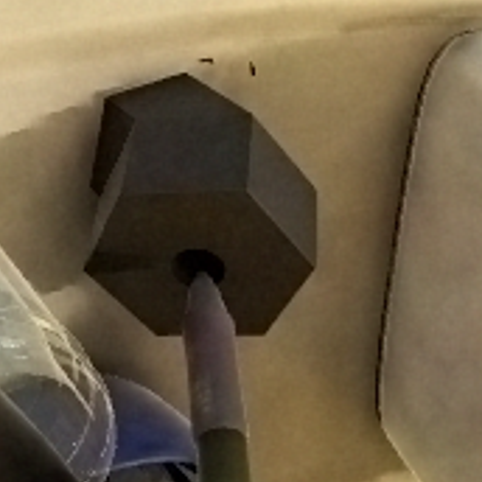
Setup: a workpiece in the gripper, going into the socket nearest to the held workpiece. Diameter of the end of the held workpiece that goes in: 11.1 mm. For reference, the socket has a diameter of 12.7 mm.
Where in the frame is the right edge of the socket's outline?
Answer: [225, 272]
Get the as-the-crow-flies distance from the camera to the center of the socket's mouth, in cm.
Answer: 23.1 cm
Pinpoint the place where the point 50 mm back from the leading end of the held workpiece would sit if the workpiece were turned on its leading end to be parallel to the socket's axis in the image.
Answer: [178, 456]
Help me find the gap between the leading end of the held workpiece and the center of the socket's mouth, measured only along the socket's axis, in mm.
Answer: 6 mm
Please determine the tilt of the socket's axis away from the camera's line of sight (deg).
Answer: 44.7°
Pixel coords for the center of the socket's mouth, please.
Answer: [197, 269]
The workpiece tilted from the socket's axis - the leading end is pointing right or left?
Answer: Left
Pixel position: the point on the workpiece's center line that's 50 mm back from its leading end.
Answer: [222, 451]
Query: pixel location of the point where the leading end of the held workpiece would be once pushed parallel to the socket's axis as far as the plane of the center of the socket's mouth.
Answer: [203, 257]
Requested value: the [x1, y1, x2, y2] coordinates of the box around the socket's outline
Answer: [170, 249, 225, 288]
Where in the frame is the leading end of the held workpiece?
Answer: [201, 275]
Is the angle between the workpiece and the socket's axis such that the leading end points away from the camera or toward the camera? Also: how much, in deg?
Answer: Away, 3.1°
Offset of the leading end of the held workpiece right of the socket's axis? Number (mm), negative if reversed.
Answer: 1
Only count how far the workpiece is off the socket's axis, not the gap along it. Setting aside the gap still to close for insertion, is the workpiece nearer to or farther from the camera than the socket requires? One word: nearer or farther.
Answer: nearer
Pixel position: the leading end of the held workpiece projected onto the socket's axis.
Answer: [195, 286]
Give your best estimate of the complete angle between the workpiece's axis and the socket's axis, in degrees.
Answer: 9.9°
